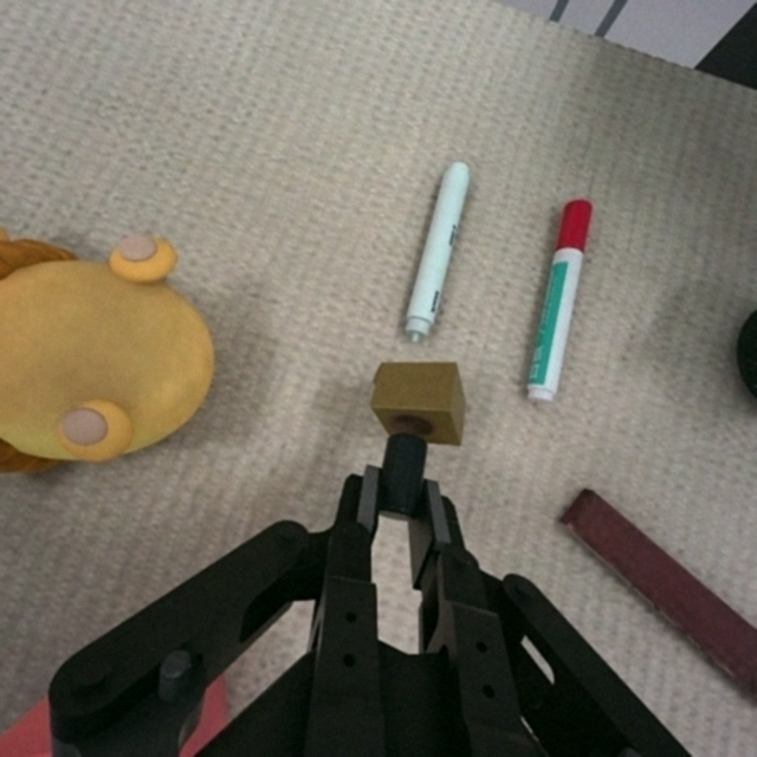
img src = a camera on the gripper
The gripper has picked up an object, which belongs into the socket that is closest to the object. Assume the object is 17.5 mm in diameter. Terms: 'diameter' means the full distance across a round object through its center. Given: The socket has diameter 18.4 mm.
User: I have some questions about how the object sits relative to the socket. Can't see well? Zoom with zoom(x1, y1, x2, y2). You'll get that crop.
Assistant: zoom(310, 360, 480, 530)
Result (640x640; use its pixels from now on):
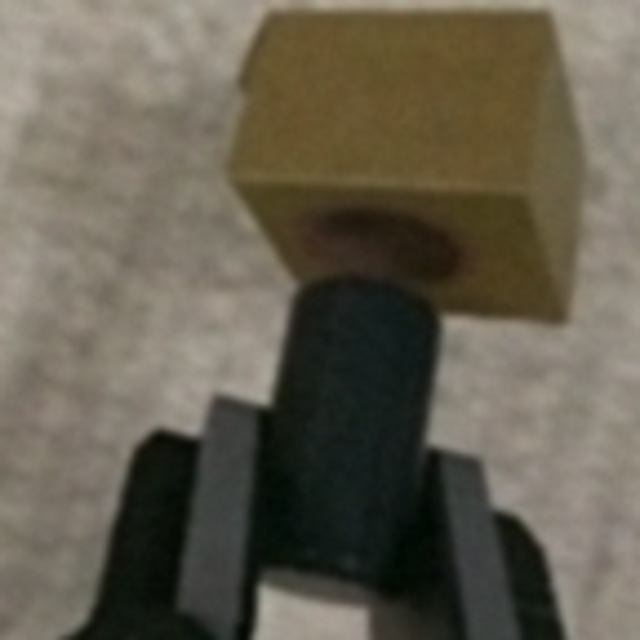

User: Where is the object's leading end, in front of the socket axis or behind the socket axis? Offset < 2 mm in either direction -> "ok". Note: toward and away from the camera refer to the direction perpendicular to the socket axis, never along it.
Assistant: ok

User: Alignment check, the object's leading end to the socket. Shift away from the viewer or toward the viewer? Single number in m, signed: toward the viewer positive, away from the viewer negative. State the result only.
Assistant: -0.0010

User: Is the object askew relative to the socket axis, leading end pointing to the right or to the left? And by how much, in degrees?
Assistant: 1° left

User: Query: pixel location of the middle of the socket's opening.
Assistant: (384, 246)

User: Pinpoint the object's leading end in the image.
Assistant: (368, 303)

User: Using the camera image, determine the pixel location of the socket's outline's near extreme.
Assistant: (390, 213)

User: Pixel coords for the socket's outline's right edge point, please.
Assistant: (462, 262)

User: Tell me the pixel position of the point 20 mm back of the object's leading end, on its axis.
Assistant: (338, 477)

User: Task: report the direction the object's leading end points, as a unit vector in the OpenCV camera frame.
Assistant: [0.20, -0.85, 0.50]

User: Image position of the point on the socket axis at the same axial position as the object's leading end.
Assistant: (372, 307)

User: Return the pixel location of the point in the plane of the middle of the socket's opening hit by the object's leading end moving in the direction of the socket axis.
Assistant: (379, 242)

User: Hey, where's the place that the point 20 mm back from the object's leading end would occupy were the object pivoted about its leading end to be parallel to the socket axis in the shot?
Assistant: (335, 476)
